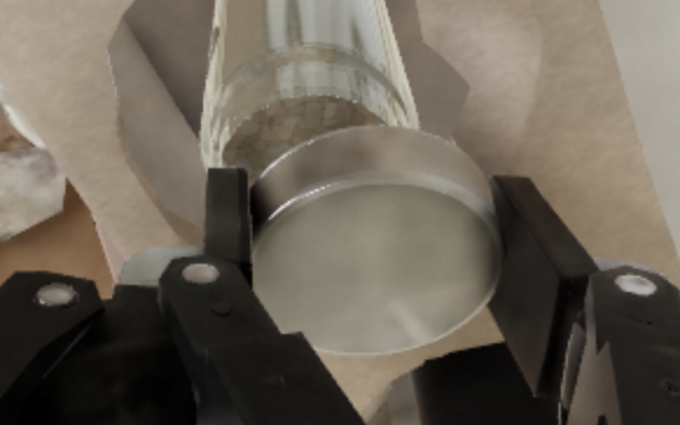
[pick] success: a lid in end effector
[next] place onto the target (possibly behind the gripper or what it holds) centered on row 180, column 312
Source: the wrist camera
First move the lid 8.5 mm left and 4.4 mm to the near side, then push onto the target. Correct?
Not yet. Swing the lid's back end 9.3° to the near side, pivoting on its leading end. Then make that move, and slide it straight on.
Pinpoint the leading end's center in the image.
(364, 222)
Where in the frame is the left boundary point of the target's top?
(208, 193)
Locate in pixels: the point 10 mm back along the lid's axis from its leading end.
(371, 263)
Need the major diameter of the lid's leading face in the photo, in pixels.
253
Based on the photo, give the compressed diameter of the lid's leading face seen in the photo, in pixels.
180
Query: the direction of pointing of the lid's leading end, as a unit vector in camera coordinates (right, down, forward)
[-0.01, -0.66, 0.76]
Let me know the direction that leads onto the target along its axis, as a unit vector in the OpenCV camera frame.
[0.03, -0.53, 0.85]
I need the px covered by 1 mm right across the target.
5.4
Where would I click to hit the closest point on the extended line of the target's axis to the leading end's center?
(314, 207)
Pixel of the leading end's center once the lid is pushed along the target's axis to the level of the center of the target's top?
(360, 195)
